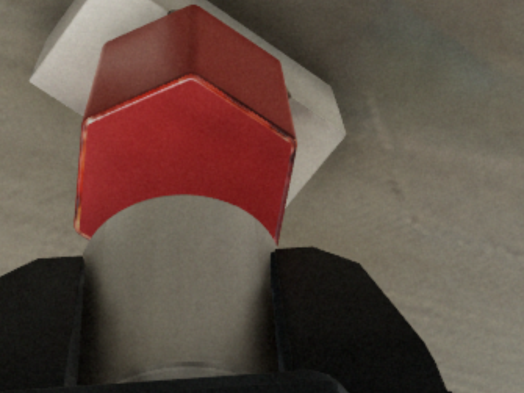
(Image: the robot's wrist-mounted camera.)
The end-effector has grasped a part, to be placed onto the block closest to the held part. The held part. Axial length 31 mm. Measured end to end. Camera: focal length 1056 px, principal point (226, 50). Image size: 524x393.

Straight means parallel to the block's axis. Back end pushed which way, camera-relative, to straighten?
Toward the camera.
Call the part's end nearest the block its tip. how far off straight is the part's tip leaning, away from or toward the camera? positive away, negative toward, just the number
-12°
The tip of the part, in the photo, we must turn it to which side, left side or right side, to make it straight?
right
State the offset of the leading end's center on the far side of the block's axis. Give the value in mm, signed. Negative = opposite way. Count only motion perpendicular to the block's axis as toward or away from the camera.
-3
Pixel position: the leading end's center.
(181, 270)
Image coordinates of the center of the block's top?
(184, 187)
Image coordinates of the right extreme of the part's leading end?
(281, 270)
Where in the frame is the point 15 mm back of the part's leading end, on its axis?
(182, 349)
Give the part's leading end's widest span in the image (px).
201 px
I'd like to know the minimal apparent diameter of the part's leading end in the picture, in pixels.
149 px
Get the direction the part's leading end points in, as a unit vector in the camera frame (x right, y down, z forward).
[-0.05, -0.52, 0.85]
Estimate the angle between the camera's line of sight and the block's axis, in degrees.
27°
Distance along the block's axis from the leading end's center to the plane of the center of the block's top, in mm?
32 mm
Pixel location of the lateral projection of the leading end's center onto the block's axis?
(181, 287)
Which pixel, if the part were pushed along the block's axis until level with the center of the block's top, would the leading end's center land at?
(184, 172)
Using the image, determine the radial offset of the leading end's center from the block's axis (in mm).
3 mm
